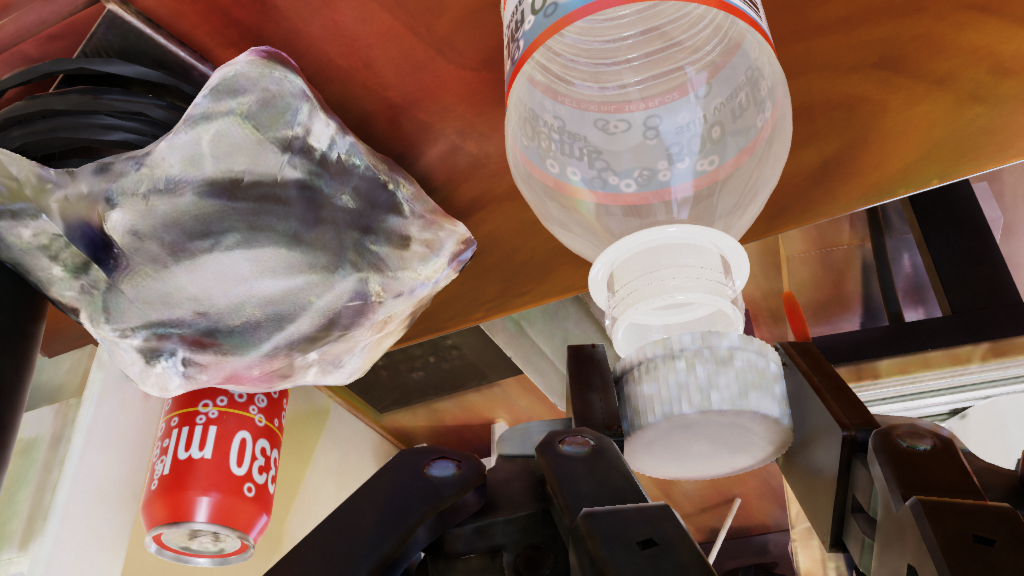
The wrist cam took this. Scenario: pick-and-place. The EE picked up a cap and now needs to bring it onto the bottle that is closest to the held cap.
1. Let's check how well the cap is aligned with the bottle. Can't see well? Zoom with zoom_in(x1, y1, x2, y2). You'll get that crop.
zoom_in(520, 220, 800, 500)
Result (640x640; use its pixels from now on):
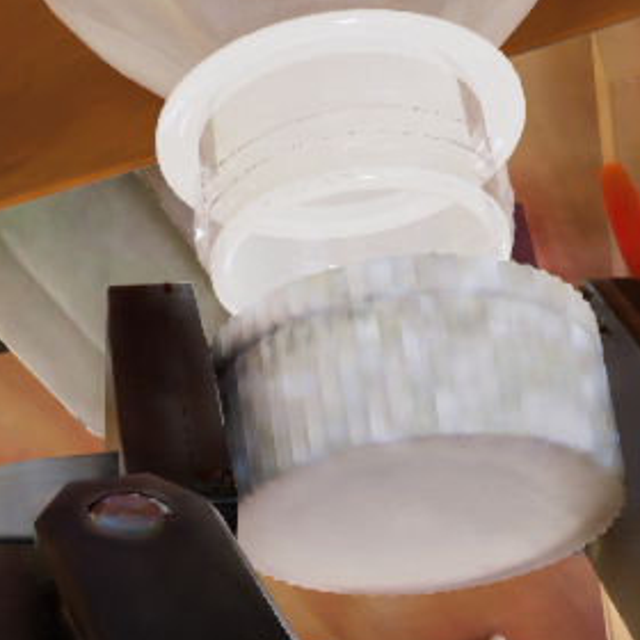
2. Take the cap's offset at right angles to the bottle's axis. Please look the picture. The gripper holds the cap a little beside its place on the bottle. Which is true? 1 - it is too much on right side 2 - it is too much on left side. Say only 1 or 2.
1
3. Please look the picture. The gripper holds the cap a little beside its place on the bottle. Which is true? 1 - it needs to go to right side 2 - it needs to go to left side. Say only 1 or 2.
2
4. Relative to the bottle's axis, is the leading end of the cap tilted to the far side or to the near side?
Near side
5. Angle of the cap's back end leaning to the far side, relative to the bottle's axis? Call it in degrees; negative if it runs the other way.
2
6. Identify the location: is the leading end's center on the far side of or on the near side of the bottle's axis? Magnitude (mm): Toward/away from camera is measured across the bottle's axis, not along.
5.2 mm to the near side
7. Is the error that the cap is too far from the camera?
No
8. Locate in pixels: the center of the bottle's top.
(360, 267)
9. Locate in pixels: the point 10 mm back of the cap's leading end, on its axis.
(415, 466)
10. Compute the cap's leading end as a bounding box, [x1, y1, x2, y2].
[204, 248, 596, 437]
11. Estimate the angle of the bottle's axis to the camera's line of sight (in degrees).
58
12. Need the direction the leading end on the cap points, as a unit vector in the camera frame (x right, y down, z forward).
[-0.03, -0.82, 0.57]
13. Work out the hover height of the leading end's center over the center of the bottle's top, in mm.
11.4
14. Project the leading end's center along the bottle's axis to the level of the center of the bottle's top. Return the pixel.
(377, 229)
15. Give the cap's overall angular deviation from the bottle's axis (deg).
2
